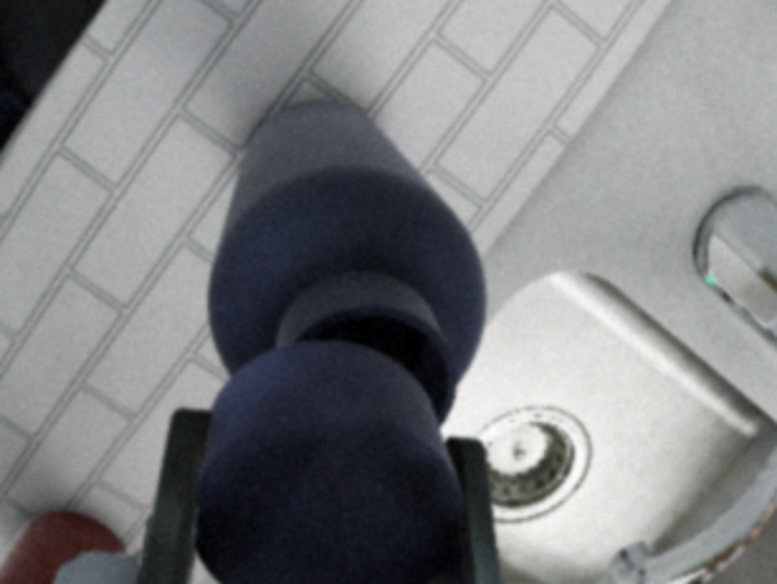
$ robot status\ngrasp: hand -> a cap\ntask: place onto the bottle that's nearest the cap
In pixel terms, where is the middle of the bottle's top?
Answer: [368, 390]

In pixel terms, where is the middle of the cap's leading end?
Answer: [321, 440]

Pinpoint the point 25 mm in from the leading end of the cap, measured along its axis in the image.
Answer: [327, 524]

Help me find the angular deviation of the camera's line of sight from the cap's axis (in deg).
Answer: 33°

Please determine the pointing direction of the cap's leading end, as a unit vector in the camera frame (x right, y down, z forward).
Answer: [-0.05, -0.17, 0.98]

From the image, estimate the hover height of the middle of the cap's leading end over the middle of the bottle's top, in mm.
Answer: 13.3 mm

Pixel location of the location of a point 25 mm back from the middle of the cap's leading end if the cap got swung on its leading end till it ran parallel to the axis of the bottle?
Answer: [329, 522]

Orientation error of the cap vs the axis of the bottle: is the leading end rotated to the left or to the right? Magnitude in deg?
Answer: Right, 1°

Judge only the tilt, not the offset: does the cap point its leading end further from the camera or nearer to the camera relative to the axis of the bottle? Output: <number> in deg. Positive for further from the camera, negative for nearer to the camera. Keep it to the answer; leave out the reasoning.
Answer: -1

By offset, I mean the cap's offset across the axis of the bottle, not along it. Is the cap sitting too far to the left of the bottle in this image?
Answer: Yes

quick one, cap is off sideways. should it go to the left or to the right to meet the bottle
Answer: to the right

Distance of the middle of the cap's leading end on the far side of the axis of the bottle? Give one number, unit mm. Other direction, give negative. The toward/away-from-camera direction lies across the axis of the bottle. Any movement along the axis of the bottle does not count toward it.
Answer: 1.8
